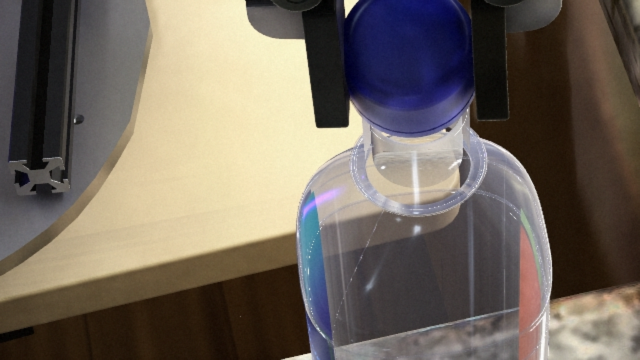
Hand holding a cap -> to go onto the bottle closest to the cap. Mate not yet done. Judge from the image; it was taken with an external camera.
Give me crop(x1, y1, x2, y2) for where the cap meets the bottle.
crop(250, 0, 530, 280)
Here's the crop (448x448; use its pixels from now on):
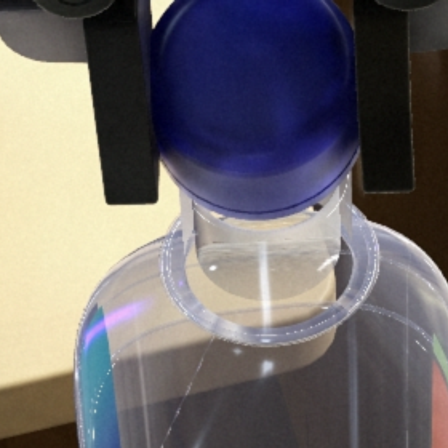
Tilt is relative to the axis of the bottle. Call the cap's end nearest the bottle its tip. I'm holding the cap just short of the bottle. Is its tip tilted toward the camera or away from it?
Away from the camera.
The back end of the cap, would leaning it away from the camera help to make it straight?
Yes
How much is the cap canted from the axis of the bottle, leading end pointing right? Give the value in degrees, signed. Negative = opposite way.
2
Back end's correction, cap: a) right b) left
a
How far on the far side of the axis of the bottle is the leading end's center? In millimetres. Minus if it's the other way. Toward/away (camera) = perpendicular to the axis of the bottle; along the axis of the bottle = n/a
1
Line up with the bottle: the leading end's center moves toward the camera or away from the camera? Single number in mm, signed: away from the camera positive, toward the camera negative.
-1
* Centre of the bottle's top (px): (264, 173)
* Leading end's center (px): (258, 117)
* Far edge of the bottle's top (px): (261, 109)
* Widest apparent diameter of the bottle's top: 174 px
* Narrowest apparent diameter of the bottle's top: 129 px
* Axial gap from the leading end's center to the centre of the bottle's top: 11 mm
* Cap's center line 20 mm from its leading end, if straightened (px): (253, 18)
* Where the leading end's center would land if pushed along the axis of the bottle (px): (261, 170)
